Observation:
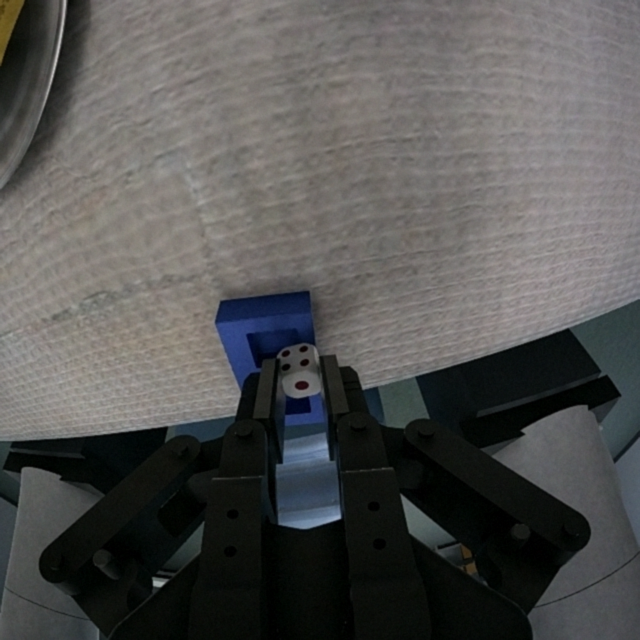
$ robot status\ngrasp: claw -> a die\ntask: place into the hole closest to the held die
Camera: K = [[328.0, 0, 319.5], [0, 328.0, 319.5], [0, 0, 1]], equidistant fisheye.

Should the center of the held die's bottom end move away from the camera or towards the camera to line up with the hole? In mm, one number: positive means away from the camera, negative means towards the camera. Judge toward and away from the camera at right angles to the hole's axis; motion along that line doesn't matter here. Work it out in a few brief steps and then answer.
Leading end at (300, 357), hole at (275, 349)
Gap along the axis ≈ 2.8 mm
Pushed straight in, it lands at (299, 352)
Its miss has a component of 3.3 px away from the camera
Scale that way ≈ 1.63 px/mm
Offset = 3.3 / 1.63 = 2.0 mm
Answer: -2.0

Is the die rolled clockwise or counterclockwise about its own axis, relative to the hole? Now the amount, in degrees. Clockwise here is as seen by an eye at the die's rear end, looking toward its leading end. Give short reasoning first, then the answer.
Across its leading end, its midline runs from (282, 361) to (317, 352)
Matched to the hole, that would run from (281, 359) to (318, 355)
So it's rolled about 10° counterclockwise
Answer: 10 deg counterclockwise

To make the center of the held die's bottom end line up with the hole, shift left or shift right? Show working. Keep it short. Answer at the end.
Leading end at (300, 357), hole at (275, 349)
Gap along the axis ≈ 2.8 mm
Pushed straight in, it lands at (299, 352)
Its miss has a component of 24.4 px right
Scale that way ≈ 2.29 px/mm
Offset = 24.4 / 2.29 = 10.7 mm
Answer: Left

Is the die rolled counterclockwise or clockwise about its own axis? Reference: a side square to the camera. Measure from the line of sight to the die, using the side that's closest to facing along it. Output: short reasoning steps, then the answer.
Across its leading end, its midline runs from (282, 361) to (317, 352)
Square to the camera, that would run from (281, 358) to (318, 356)
So it's rolled about 15° counterclockwise
Answer: Counterclockwise

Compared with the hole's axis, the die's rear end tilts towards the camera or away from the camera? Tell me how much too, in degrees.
1 deg towards

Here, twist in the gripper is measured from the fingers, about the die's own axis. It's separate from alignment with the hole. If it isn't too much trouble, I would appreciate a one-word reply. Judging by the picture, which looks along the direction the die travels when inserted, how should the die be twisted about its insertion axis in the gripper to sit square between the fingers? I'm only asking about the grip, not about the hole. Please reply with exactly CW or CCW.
CW

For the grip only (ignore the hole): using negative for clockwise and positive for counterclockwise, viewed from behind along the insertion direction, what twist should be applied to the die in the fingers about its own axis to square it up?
-13°
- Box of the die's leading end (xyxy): [276, 339, 322, 373]
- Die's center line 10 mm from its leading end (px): (301, 374)
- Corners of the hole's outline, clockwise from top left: (245, 333), (297, 327), (303, 363), (256, 368)
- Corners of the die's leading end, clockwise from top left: (276, 349), (312, 339), (322, 364), (288, 373)
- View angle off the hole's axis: 44 deg
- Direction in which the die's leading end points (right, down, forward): [-0.09, -0.62, 0.78]
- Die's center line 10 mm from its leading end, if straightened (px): (300, 374)
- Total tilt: 1 deg
